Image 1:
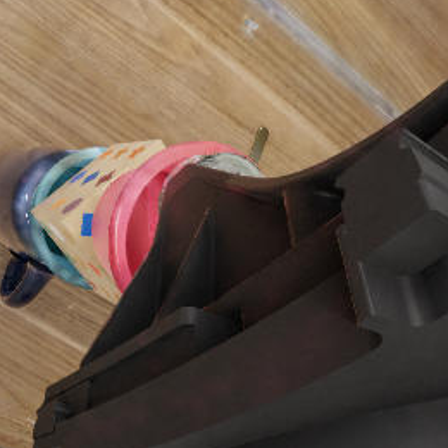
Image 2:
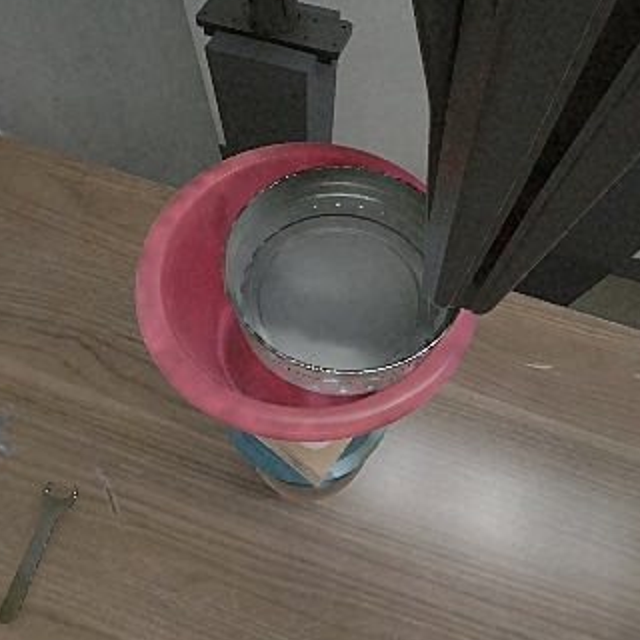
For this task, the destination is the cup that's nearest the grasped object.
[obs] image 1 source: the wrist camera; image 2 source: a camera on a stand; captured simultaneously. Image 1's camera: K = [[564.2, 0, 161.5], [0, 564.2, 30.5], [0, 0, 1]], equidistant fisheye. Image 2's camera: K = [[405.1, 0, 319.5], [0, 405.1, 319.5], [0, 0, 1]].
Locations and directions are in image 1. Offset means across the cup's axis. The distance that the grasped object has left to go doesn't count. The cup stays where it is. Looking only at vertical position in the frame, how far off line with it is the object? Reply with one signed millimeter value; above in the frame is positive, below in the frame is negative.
+11 mm

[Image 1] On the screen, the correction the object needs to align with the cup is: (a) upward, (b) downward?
(b) downward

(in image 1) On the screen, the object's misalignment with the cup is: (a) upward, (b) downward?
(a) upward

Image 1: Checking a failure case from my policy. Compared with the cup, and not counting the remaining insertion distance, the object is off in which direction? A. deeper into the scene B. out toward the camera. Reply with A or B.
B

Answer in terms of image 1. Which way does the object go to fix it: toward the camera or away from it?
Away from the camera, 5 mm.

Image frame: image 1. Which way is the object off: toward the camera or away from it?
Toward the camera, 5 mm.
